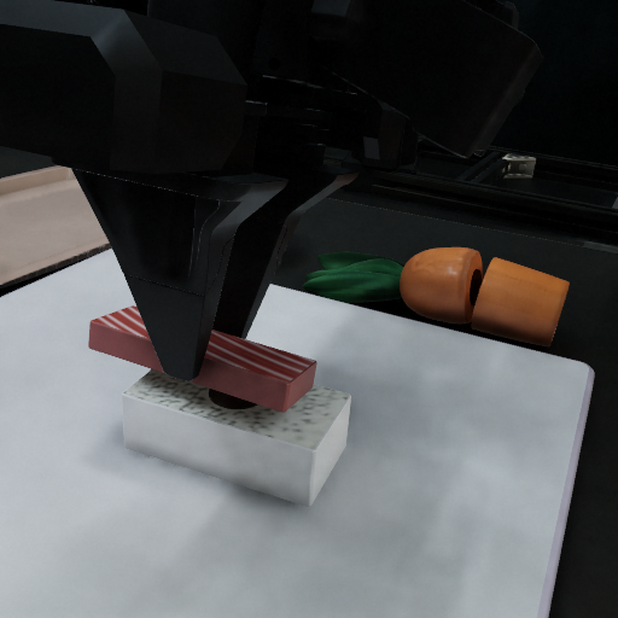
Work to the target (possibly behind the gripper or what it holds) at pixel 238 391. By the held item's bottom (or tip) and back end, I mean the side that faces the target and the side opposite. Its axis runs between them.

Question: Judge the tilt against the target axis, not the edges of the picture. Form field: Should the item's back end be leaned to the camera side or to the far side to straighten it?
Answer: The back end should be leaned 7° to the camera side.
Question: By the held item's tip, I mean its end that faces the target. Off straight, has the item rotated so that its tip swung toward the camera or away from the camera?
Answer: Toward the camera
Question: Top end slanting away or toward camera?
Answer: away
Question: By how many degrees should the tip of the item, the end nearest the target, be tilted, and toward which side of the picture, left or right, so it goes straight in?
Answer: 6° to the right
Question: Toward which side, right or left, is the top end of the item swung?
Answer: right
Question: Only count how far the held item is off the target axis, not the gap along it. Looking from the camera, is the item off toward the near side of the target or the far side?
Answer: Far side
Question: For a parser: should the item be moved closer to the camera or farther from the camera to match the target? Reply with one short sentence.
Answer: It should be moved closer to the camera.
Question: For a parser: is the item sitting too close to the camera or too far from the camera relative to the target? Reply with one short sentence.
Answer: It is too far from the camera.
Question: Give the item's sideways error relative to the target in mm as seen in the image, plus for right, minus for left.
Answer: -13.4 mm
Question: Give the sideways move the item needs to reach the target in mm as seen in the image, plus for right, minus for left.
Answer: +13.4 mm
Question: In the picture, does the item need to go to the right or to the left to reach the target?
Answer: It needs to go to the right.
